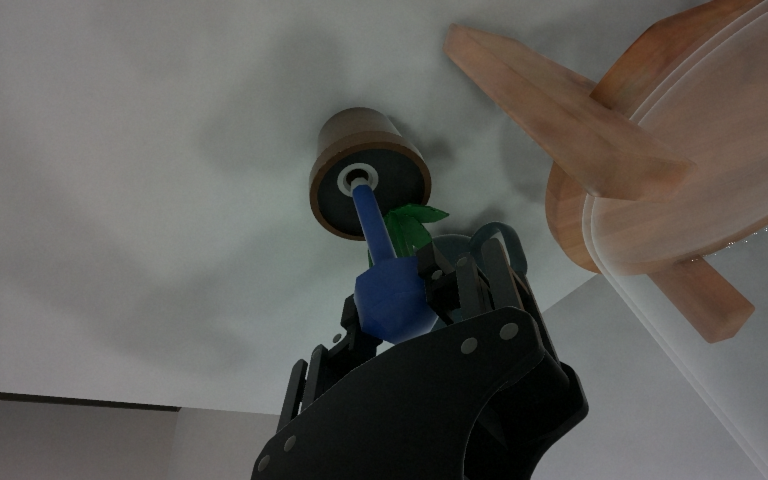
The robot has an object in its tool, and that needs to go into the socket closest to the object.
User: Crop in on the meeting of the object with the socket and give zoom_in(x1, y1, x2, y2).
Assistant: zoom_in(310, 150, 410, 250)
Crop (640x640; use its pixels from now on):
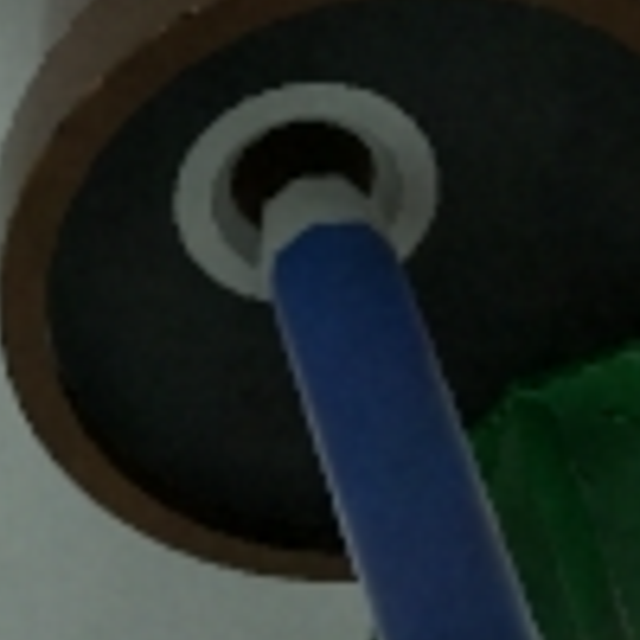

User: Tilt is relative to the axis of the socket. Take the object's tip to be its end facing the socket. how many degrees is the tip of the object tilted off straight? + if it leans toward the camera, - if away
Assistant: +4°

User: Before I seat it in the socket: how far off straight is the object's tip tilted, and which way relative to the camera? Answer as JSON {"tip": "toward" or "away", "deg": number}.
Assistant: {"tip": "toward", "deg": 4}

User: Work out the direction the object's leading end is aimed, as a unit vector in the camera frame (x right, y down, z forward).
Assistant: [-0.25, -0.72, 0.65]

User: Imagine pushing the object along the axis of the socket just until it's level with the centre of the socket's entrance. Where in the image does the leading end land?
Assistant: [308, 195]

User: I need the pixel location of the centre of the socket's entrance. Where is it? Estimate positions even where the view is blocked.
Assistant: [307, 197]

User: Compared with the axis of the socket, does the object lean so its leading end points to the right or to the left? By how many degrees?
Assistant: left, 3°

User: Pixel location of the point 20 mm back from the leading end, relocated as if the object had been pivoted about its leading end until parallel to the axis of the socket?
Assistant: [352, 369]

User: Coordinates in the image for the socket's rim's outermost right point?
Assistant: [396, 175]

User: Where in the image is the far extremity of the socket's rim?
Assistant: [325, 268]

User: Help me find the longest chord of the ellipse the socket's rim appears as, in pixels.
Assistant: 181 px

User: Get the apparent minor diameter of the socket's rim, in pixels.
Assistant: 147 px

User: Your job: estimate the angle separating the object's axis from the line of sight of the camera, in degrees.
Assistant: 40°

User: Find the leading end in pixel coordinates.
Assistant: [314, 216]
